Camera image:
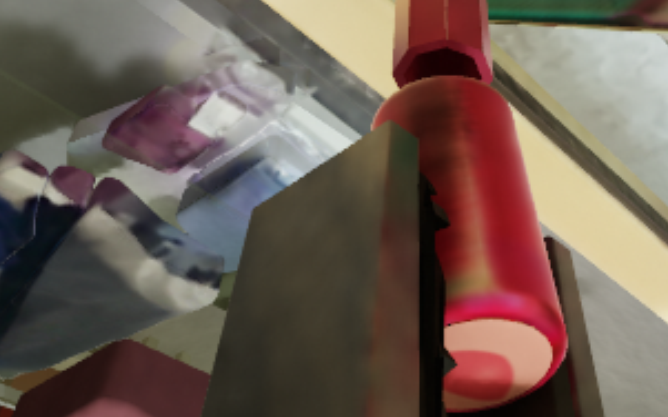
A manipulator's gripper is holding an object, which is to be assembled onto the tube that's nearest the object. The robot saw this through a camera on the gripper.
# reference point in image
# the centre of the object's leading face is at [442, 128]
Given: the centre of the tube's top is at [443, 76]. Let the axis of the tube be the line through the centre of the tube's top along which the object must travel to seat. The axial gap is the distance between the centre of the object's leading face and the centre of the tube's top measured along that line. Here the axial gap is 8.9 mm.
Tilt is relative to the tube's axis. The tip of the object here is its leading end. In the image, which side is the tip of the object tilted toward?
Left

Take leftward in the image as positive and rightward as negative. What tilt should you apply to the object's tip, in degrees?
-5°

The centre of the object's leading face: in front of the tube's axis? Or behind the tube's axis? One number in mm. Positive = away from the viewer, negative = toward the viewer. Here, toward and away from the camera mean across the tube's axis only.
-0.2

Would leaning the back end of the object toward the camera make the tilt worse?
Yes

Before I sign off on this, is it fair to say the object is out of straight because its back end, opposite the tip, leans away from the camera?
No

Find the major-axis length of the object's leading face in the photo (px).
143

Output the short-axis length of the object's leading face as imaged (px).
103

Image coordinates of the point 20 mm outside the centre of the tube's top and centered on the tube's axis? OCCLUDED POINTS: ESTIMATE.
[446, 205]

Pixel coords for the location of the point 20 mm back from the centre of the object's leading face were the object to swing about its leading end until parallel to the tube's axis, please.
[445, 278]

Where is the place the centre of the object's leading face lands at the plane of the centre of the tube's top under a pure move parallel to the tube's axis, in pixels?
[441, 75]
